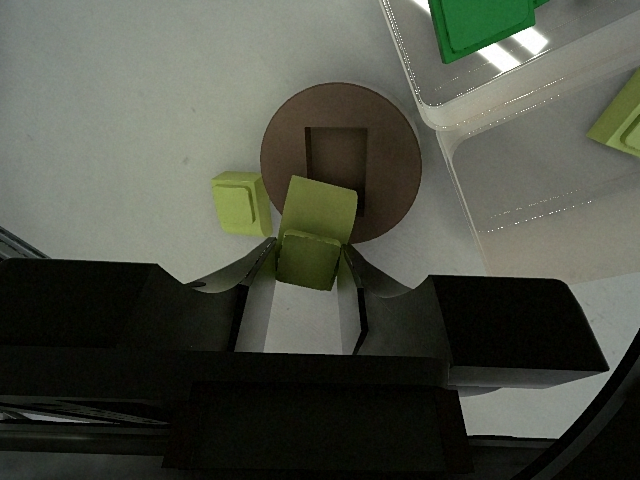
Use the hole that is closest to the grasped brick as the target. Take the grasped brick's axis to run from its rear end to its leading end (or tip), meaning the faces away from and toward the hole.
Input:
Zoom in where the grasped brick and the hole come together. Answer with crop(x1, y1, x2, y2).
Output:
crop(190, 120, 410, 340)
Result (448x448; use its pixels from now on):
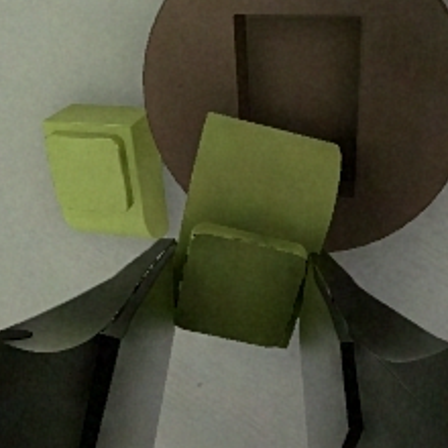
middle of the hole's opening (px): (296, 110)
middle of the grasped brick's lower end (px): (250, 217)
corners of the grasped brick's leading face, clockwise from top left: (208, 111), (339, 144), (285, 307), (170, 282)
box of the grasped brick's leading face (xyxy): [170, 111, 339, 307]
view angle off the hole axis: 22°
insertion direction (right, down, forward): [0.25, -0.49, 0.83]
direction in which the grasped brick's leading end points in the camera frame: [0.01, -0.46, 0.89]
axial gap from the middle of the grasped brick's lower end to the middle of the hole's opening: 2.48 cm
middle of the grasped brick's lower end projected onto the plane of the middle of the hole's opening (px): (273, 177)
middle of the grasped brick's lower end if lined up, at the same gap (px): (274, 143)
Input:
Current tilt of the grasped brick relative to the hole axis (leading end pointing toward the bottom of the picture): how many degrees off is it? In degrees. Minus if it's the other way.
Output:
3
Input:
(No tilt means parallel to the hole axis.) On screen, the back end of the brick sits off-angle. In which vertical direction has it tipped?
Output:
Up
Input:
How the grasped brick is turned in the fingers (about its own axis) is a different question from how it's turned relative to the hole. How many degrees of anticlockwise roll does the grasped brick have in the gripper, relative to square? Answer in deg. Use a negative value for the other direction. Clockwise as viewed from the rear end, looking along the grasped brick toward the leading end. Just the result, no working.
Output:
-12
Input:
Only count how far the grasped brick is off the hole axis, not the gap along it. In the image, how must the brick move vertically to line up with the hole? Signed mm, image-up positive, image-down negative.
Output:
+20.4 mm
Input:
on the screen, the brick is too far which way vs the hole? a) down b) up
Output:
a
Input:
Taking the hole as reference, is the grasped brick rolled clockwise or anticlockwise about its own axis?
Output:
clockwise
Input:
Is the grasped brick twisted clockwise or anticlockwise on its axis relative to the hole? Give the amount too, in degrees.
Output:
clockwise, 16°
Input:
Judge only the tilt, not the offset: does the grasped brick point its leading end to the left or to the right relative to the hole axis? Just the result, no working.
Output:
left
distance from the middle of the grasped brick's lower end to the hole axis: 2.13 cm
